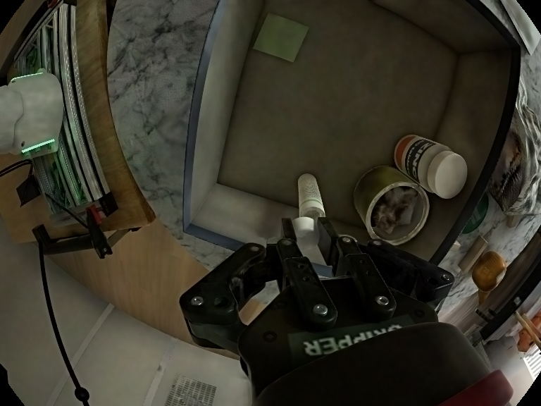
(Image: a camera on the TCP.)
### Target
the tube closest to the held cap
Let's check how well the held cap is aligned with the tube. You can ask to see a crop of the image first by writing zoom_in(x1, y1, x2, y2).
zoom_in(260, 180, 360, 280)
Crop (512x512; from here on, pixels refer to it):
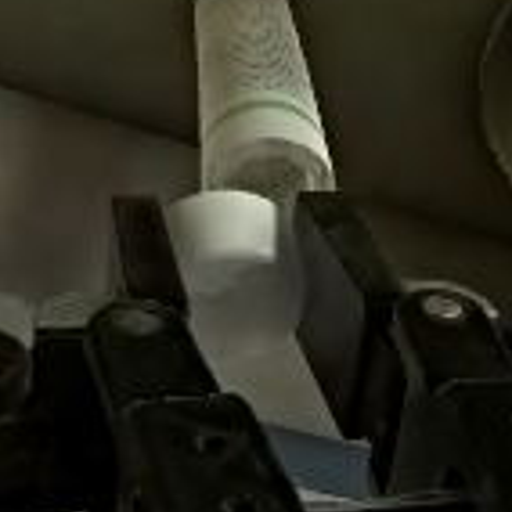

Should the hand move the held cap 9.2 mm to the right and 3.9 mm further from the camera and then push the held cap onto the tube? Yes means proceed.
No. Tilt the held cap's back end 4.5° to the left and 9.6° nearer to the camera, pivoting on its leading end. Then make that move, and guide it straight on.

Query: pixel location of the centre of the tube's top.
(269, 196)

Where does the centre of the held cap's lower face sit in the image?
(218, 249)

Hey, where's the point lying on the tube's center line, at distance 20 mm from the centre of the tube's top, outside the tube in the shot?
(278, 257)

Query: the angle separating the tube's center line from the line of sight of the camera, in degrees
29.6°

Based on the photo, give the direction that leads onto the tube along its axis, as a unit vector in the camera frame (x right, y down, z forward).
[0.09, -0.43, 0.90]

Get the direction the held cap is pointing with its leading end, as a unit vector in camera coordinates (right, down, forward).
[-0.01, -0.56, 0.83]

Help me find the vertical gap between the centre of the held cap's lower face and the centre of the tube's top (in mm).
21.7 mm

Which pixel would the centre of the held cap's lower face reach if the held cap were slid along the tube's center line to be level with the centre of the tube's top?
(214, 182)
